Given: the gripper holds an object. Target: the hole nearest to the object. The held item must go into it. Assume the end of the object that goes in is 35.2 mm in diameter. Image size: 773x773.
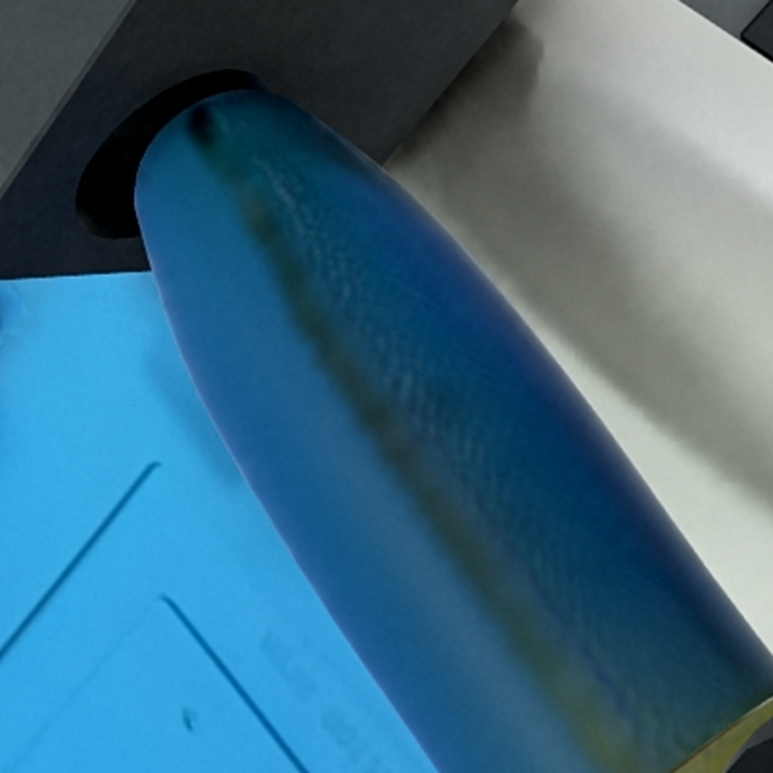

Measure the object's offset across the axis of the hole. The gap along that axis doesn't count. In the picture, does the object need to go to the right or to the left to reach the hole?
It needs to go to the left.
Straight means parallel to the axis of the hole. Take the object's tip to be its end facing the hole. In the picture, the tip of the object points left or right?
right
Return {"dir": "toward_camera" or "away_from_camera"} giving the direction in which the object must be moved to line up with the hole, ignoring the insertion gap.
{"dir": "toward_camera"}
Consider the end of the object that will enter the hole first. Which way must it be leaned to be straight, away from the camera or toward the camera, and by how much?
Toward the camera, 13.0°
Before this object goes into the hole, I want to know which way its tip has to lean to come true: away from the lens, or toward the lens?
Toward the lens
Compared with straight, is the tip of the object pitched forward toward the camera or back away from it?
The tip is pitched back away from the camera.
